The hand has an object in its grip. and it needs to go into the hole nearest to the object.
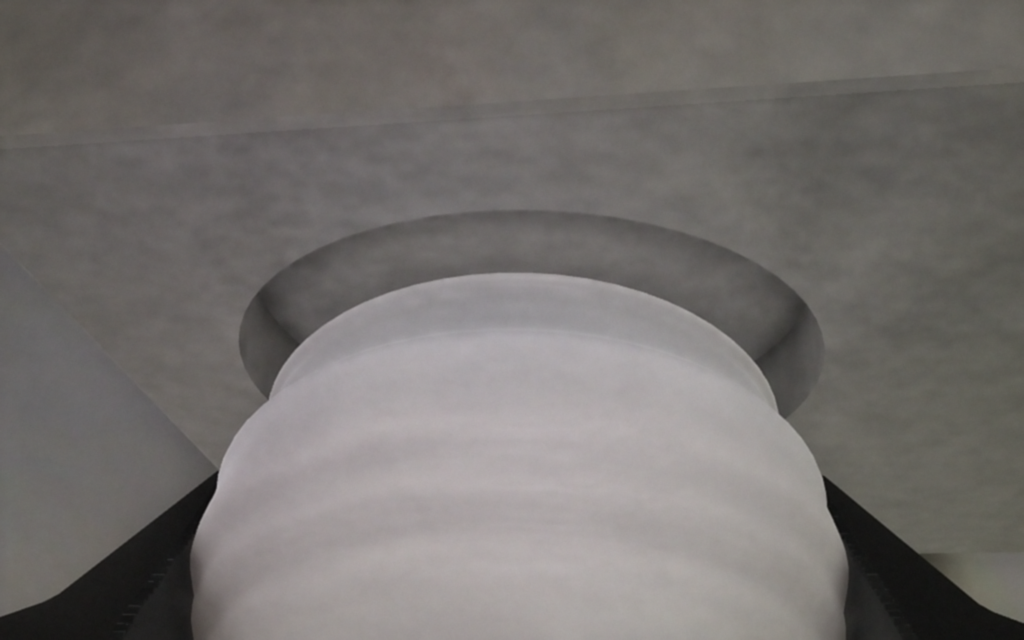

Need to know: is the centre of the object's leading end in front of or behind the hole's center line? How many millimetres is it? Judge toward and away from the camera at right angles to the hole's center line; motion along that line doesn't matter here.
0.1 mm in front
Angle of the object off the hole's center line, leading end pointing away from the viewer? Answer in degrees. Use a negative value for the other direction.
+12
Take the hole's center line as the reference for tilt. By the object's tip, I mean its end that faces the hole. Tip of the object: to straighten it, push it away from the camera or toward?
Toward
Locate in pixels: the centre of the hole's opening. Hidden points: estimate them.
(529, 377)
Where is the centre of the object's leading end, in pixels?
(522, 441)
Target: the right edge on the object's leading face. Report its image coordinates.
(773, 446)
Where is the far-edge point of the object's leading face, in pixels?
(519, 564)
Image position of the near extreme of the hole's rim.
(534, 209)
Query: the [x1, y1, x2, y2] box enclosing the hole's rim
[241, 211, 824, 481]
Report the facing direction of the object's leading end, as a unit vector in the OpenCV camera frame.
[0.02, -0.75, 0.66]
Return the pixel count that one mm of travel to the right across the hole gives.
9.0
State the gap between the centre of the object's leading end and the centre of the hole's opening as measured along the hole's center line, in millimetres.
7.7
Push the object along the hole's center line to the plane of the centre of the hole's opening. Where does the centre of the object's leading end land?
(523, 376)
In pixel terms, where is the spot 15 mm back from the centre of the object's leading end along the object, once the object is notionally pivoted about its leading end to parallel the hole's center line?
(518, 579)
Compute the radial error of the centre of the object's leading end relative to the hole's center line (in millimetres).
0.6
